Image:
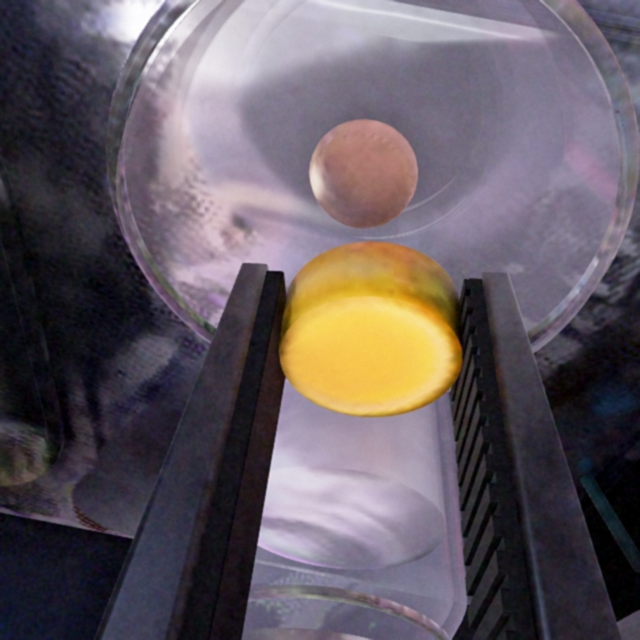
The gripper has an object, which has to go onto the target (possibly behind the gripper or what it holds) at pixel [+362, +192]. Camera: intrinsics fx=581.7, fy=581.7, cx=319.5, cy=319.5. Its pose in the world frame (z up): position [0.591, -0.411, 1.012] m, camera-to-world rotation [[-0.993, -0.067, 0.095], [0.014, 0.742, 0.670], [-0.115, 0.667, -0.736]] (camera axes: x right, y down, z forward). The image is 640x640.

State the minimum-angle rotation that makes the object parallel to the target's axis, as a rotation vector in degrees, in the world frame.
[2, 0, 0]
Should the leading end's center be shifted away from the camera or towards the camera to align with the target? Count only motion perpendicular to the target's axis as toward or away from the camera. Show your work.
Leading end at (371, 306), target at (362, 192)
Gap along the axis ≈ 29.2 mm
Pushed straight on, it lands at (377, 222)
Its miss has a component of 29.0 px away from the camera
Scale that way ≈ 3.96 px/mm
Offset = 29.0 / 3.96 = 7.3 mm
=> Towards
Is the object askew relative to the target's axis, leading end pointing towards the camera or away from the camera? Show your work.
Leading end at (371, 306)
10 mm back along its center line: (368, 345)
If it were straight, that would be at (368, 344)
The difference has a component of 1.3 px away from the camera
At about 4.08 px/mm, that's 1.3 / 4.08 = 0.3 mm
Its tail end leans asin(0.3 / 10) = 2° that way, so its leading end points towards the camera
=> Towards
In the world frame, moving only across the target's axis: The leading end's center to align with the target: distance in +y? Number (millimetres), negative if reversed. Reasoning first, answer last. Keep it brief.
Move right ≈ -4.0 mm, along [-1.00, 0.04, 0.00]
Move away from the camera ≈ -7.3 mm, along [0.04, 1.00, 0.00]
y: -4.0 × 0.04 + -7.3 × 1.0 = -7.5 mm
=> -7.5
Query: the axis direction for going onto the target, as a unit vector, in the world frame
[0.00, 0.00, -1.00]
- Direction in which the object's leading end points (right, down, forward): [0.11, -0.69, 0.72]
